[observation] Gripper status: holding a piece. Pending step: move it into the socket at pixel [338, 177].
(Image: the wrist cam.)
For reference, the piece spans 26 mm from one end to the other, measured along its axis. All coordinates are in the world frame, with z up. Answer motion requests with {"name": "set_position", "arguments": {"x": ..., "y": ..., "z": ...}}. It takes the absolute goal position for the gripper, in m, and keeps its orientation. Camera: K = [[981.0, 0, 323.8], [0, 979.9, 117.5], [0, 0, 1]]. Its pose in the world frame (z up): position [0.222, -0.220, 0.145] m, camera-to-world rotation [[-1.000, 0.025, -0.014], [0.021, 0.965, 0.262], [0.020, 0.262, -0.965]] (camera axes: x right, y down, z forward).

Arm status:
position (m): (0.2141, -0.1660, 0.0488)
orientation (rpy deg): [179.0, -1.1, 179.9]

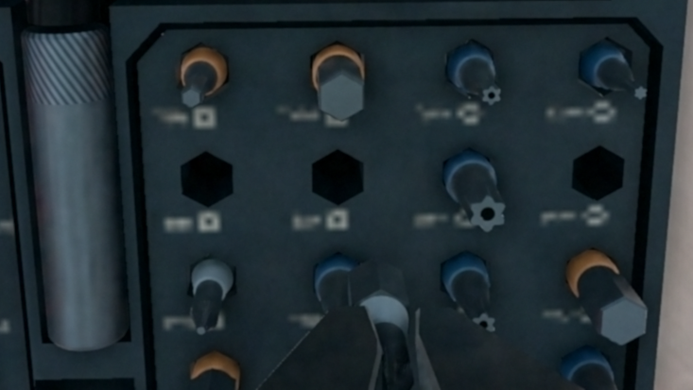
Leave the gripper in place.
{"name": "set_position", "arguments": {"x": 0.2141, "y": -0.1660, "z": 0.0488}}
